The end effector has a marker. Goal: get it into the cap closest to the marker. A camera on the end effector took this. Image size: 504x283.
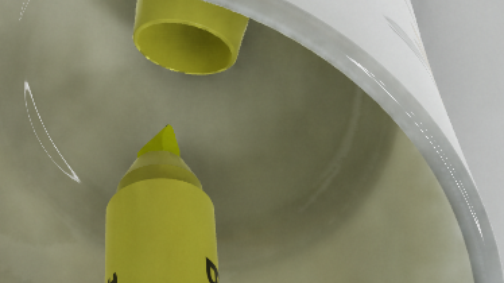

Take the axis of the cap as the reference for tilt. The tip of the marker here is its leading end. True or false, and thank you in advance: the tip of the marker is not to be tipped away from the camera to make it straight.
True
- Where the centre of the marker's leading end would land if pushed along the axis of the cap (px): (174, 68)
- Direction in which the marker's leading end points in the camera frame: [-0.05, -0.81, 0.58]
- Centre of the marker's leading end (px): (160, 130)
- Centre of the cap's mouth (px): (184, 48)
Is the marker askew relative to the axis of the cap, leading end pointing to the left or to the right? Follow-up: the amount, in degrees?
Left, 10°
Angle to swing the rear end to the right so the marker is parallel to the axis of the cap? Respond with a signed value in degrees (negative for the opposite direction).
-10
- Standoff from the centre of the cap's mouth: 10.9 mm
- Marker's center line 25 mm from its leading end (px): (164, 261)
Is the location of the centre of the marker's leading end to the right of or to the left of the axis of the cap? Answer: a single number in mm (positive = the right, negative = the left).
-0.9
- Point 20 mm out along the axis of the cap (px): (158, 167)
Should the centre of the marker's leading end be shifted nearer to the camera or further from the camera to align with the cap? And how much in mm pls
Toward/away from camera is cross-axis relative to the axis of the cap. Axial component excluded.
Nearer, 7.0 mm
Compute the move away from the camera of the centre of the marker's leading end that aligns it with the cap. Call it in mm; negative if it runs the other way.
-7.0
